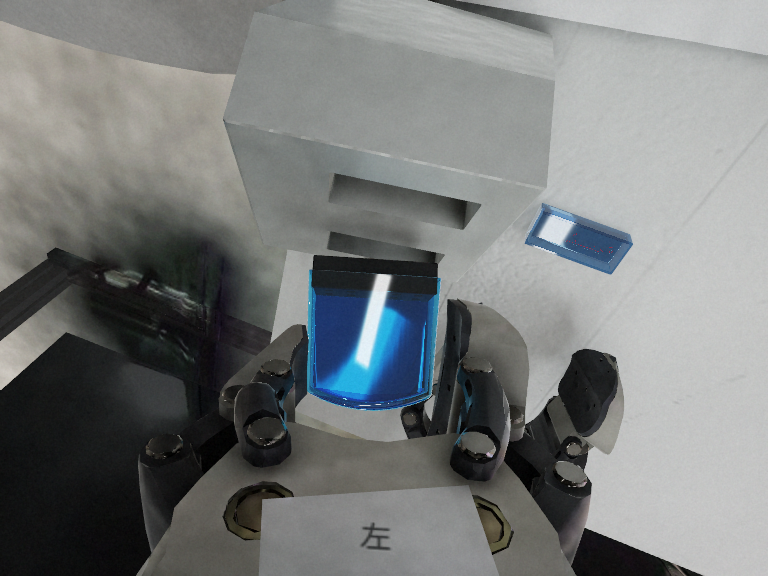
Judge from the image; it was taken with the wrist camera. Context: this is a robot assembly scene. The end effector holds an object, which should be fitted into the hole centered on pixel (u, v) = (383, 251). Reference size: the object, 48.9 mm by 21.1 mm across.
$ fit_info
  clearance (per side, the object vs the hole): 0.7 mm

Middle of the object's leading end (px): (375, 263)
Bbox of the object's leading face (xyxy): [313, 253, 438, 271]
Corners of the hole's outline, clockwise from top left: (327, 230), (445, 254), (433, 270), (326, 249)
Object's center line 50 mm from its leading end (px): (368, 394)
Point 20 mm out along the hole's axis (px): (375, 295)
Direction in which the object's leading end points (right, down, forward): [0.05, -0.98, 0.19]
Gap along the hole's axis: 13 mm
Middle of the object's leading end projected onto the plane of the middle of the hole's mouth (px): (380, 232)
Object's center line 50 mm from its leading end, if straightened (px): (351, 392)
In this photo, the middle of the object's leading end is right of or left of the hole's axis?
Left
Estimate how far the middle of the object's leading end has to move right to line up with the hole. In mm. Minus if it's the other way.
3
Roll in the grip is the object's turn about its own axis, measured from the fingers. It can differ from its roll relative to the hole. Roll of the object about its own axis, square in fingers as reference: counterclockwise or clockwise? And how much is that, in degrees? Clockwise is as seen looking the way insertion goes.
Clockwise, 2 deg
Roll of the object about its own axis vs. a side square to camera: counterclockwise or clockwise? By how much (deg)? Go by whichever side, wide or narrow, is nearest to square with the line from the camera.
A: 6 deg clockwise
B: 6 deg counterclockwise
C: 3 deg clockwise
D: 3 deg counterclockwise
C
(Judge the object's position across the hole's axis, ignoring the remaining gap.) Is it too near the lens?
Yes
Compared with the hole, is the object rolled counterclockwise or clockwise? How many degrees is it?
Counterclockwise, 2 deg
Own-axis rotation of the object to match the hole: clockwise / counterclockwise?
Clockwise
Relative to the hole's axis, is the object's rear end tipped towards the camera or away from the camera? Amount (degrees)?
Away, 5 deg
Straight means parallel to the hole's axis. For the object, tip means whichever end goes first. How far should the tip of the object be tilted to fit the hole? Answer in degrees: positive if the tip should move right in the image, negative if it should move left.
+7°
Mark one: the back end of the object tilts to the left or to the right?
right
